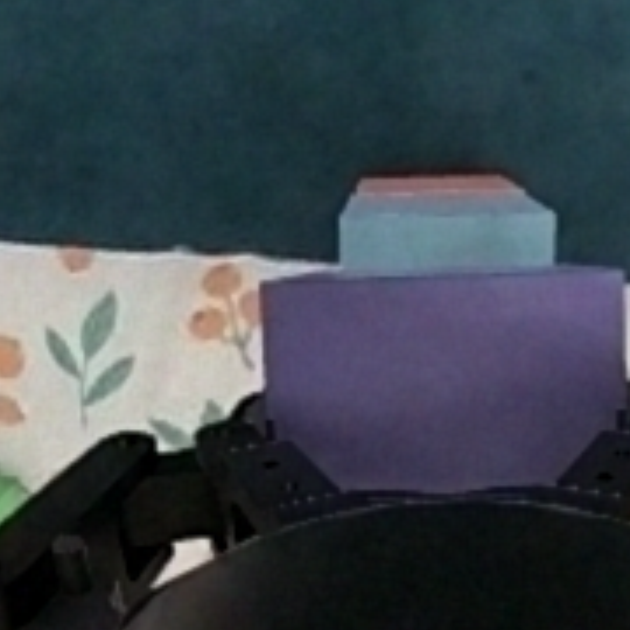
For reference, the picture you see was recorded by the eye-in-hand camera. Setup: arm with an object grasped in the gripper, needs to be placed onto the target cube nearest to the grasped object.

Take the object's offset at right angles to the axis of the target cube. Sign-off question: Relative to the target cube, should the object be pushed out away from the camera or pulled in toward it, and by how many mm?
In toward the camera, 8.9 mm
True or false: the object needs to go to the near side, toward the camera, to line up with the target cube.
True
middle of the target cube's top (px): [449, 321]
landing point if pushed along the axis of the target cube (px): [437, 350]
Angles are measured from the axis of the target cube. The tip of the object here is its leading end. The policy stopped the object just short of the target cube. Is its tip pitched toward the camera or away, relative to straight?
Its tip is pitched away from the camera.
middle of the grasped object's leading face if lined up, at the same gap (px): [460, 359]
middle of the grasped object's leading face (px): [446, 393]
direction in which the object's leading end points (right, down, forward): [0.01, -0.03, 1.00]
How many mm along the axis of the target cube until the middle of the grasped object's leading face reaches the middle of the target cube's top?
Can't tell exactly at this size: roughly 26 to 53 mm. A closer look would help.
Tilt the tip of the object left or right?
Left
